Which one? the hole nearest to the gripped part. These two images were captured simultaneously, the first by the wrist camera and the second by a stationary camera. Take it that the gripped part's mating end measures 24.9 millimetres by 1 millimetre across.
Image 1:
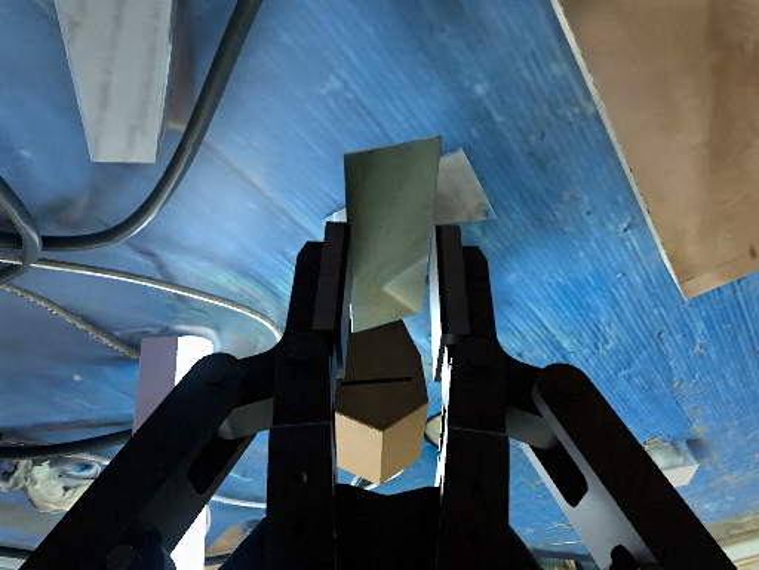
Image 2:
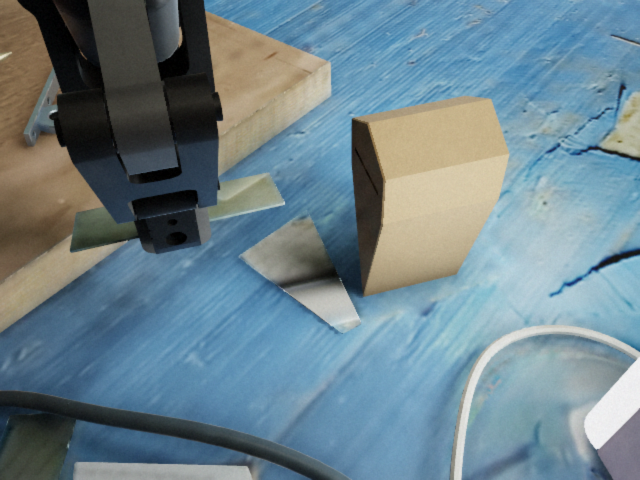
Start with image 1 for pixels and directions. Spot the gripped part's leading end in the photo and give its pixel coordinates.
[387, 323]

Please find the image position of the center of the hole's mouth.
[376, 381]

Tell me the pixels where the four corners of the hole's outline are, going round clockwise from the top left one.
[341, 381], [411, 376], [412, 380], [341, 385]

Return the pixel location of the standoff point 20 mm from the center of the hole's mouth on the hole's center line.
[378, 349]

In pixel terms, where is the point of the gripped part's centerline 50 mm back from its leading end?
[391, 207]

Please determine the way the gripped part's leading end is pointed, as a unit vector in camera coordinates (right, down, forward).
[-0.01, 0.66, 0.75]

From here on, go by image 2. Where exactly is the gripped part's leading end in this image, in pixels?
[277, 187]

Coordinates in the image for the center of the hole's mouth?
[366, 170]

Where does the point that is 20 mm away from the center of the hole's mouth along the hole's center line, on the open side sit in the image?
[311, 181]

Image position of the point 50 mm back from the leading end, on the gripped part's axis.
[134, 218]

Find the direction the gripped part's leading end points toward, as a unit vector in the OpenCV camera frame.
[0.96, -0.22, 0.16]

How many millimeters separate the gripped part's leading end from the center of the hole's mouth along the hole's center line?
31.5 mm

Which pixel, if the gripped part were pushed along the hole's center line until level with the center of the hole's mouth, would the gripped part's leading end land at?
[363, 169]

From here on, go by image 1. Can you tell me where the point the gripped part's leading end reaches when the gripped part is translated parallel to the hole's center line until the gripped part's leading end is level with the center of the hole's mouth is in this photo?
[384, 375]

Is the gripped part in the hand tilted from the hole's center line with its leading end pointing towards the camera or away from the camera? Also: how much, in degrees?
0°

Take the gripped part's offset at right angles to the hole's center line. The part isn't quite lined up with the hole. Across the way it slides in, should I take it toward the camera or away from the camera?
toward

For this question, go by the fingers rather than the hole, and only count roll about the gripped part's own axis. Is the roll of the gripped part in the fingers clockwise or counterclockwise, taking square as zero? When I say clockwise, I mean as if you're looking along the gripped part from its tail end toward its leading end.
Counterclockwise

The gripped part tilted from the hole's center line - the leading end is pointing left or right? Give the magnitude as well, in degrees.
0°

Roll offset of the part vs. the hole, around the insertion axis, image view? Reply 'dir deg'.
ccw 14

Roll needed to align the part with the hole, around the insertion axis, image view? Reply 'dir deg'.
cw 14

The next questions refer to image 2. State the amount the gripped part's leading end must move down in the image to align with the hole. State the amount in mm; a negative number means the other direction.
0.4
